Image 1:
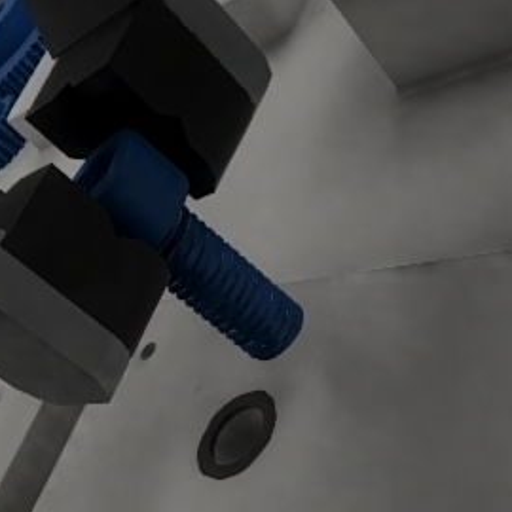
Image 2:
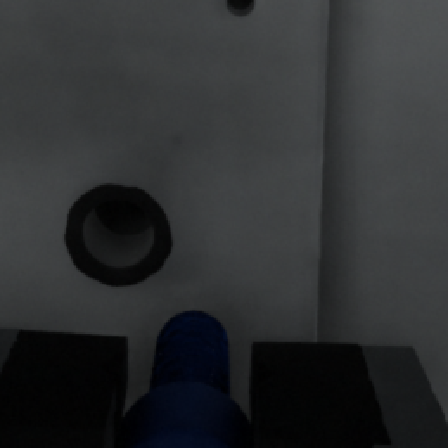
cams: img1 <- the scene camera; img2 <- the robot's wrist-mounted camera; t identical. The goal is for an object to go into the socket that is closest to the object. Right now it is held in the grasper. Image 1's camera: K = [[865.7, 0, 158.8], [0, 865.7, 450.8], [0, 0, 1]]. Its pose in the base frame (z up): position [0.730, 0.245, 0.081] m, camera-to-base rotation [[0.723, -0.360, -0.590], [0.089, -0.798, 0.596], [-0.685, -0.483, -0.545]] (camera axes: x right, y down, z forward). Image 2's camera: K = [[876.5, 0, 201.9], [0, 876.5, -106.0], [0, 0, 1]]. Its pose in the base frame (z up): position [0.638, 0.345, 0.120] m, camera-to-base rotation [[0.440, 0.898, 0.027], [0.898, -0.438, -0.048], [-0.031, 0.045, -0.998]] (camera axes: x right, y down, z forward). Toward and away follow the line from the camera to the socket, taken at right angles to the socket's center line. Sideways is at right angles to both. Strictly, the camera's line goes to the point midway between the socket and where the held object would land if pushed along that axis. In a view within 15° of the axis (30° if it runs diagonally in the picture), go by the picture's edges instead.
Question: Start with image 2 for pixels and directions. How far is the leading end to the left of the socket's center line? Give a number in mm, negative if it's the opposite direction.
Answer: -10.8
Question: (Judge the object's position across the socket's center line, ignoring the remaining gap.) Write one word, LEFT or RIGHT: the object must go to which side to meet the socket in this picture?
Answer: LEFT
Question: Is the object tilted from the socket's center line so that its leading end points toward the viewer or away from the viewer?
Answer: away
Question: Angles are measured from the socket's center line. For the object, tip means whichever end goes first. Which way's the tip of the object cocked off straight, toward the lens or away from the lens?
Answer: Away
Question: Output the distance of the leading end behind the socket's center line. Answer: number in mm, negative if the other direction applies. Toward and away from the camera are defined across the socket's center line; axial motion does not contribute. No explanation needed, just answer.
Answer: +7.3
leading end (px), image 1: (277, 333)
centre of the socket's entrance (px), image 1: (235, 434)
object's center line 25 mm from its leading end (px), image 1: (115, 198)
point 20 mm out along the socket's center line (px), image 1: (124, 347)
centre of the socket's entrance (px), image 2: (117, 235)
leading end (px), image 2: (192, 344)
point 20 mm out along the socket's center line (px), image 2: (91, 324)
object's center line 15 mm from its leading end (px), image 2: (187, 419)
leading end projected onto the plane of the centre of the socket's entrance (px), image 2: (195, 309)
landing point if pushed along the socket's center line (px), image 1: (315, 368)
